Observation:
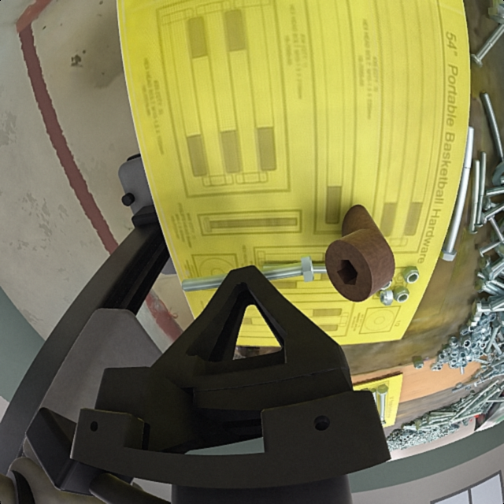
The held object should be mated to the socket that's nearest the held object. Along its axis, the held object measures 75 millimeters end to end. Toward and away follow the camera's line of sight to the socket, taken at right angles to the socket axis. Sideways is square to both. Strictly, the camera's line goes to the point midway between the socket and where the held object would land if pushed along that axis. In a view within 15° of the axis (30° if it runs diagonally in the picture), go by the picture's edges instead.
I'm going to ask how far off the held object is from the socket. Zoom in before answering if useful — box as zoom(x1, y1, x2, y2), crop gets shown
zoom(200, 180, 370, 350)
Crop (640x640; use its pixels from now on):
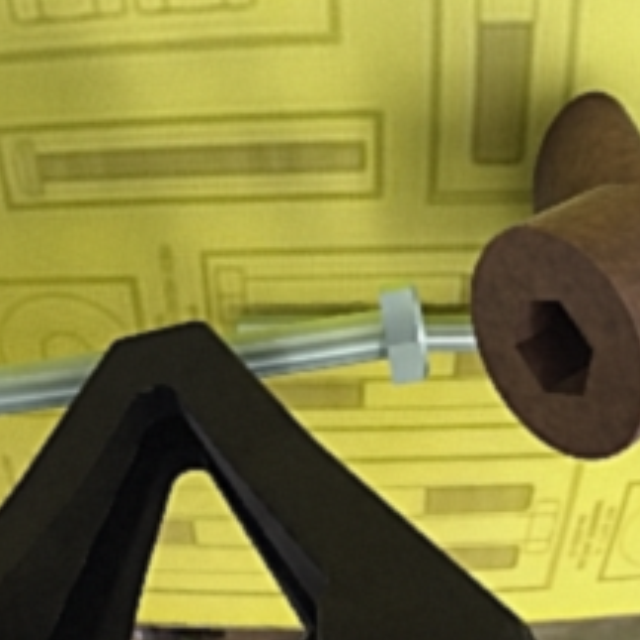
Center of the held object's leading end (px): (422, 328)
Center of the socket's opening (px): (551, 347)
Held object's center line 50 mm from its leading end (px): (86, 378)
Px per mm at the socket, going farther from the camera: 4.4
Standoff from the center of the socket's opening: 13.1 mm
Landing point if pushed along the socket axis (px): (490, 294)
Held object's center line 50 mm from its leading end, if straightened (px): (96, 478)
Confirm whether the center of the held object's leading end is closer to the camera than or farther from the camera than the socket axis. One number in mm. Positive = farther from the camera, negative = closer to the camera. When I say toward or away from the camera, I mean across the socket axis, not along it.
7.4
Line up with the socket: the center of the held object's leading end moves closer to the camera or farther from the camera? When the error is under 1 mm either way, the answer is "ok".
Closer
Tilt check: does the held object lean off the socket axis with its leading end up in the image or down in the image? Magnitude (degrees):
Down, 17.9 degrees
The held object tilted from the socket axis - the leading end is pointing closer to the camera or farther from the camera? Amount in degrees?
Closer, 30.0 degrees
